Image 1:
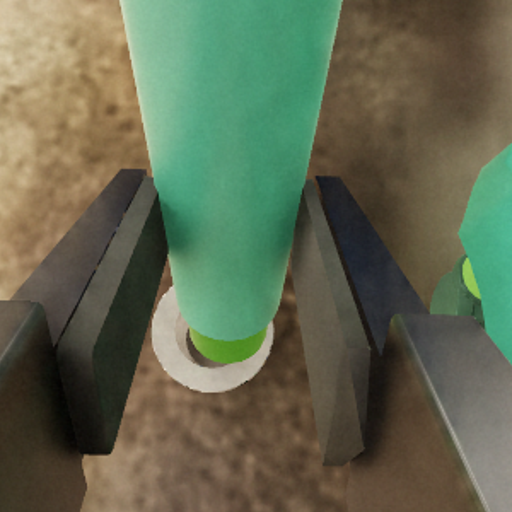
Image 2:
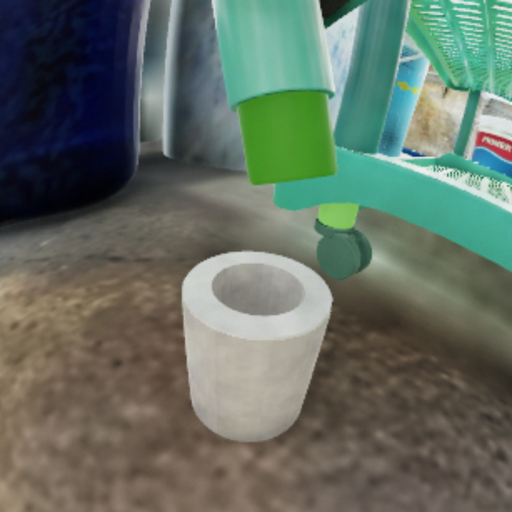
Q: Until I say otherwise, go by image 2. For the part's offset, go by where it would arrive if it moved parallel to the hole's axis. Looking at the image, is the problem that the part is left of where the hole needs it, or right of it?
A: It's right of it.
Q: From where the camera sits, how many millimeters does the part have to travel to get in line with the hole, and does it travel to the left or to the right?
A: 5 mm, to the left
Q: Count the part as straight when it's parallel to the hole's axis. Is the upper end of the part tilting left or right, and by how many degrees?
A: Left, 17 degrees
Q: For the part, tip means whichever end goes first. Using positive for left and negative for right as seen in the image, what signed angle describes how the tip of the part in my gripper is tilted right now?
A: -17°
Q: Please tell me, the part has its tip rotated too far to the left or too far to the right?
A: Too far to the right.
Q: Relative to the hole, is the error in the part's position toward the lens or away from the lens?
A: Away from the lens
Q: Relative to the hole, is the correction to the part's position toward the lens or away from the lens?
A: Toward the lens
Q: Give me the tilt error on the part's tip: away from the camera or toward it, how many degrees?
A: Toward the camera, 11°
